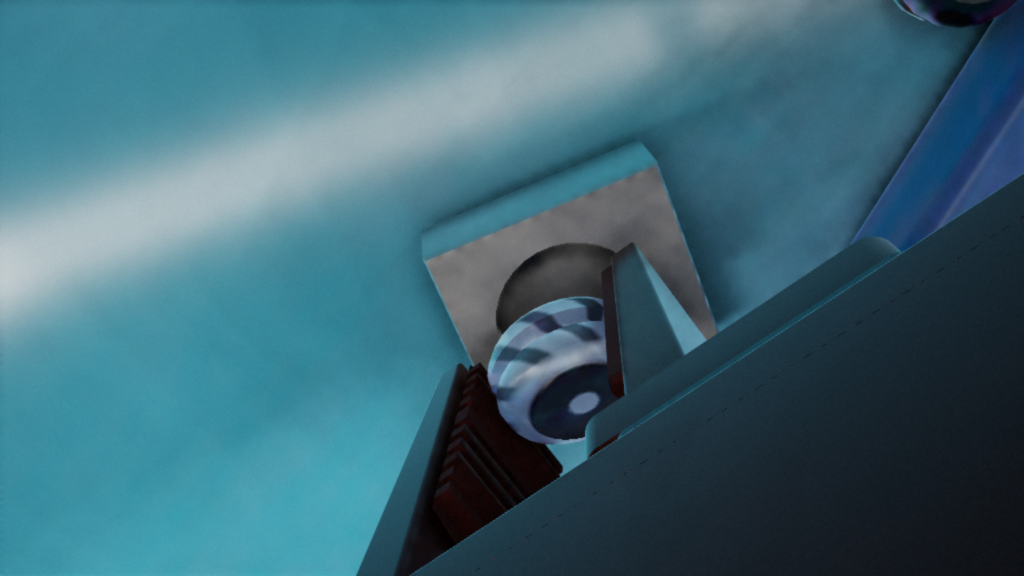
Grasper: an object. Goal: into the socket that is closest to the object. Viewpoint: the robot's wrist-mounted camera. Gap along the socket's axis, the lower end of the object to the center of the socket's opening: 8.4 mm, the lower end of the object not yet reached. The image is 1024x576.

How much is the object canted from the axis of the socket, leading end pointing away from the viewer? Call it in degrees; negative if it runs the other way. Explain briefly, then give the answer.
If it were straight, the object would be seen about 25° from end-on
It's seen about 50° from end-on
Its rear end leans 50 - 25 = 25° away from the viewer, so its leading end points toward the viewer
So: -25
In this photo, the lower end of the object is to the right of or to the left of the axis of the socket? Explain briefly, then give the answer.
Leading end at [557, 341], socket at [573, 315]
Gap along the axis ≈ 8.4 mm
Pushed straight in, it lands at [550, 319]
Its miss has a component of 23.0 px to the left
Scale that way ≈ 6.64 px/mm
Offset = 23.0 / 6.64 = 3.5 mm
So: left
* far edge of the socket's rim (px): [595, 380]
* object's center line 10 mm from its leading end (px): [579, 392]
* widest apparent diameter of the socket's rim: 155 px
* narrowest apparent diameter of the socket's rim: 140 px
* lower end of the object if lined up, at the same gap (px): [581, 338]
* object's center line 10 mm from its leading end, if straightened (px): [566, 371]
